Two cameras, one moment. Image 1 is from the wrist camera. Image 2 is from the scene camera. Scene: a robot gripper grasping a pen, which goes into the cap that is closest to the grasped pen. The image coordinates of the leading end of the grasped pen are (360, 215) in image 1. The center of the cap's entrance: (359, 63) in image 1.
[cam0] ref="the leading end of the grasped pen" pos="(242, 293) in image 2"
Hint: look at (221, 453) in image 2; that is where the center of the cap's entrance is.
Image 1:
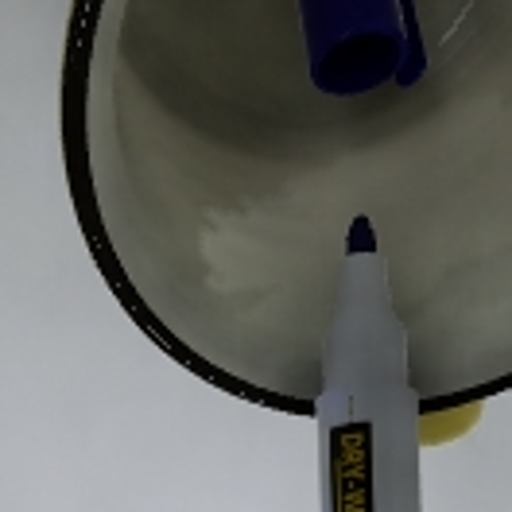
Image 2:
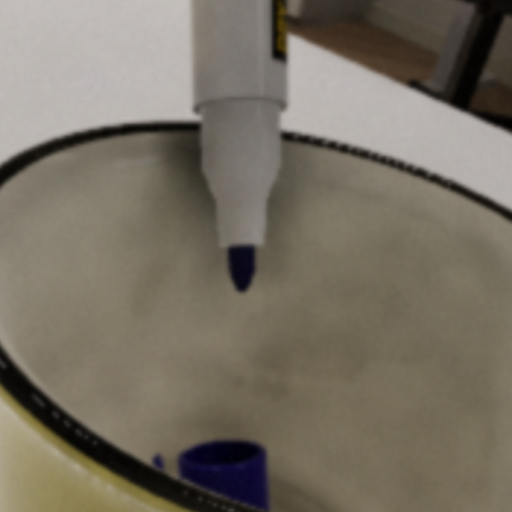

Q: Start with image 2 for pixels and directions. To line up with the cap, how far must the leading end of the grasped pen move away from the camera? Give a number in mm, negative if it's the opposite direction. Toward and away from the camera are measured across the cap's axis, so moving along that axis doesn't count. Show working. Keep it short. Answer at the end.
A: Image 2: leading end at (242, 293), cap at (221, 453)
Image 1: leading end at (360, 215), cap at (359, 63)
Let g be the gap along the axis, d the offset away from image 2's camera, and s the offset to the right in image 2
s ≈ 5.7 mm
In image 2 it looks 25.7 mm out along the axis: 0.95 g + 0.31 d - 0.01 s = 25.7
In image 1 it looks -4.2 mm across the axis (right is positive): -0.74 d - 0.67 s = -4.2
Solving: g = 26.9 mm, d = 0.5 mm
Answer: -0.5

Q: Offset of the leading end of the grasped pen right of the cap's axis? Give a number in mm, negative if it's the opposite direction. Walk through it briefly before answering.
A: Leading end at (242, 293), cap at (221, 453)
Gap along the axis ≈ 26.9 mm
Pushed straight in, it lands at (254, 449)
Its miss has a component of 32.6 px right
Scale that way ≈ 5.75 px/mm
Offset = 32.6 / 5.75 = 5.7 mm
Answer: 5.7

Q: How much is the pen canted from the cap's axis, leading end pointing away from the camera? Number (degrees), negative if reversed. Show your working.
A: If it were straight, the pen would be seen about 83° from end-on
It's seen about 91° from end-on
Its back end leans 91 - 83 = 8° away from the camera, so its leading end points toward the camera
Answer: -8
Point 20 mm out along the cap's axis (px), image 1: (381, 178)
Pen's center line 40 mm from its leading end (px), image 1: (369, 473)
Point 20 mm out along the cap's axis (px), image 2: (211, 338)
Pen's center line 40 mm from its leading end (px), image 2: (239, 30)
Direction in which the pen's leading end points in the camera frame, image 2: [0.02, 0.98, 0.18]
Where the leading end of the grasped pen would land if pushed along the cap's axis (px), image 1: (329, 56)
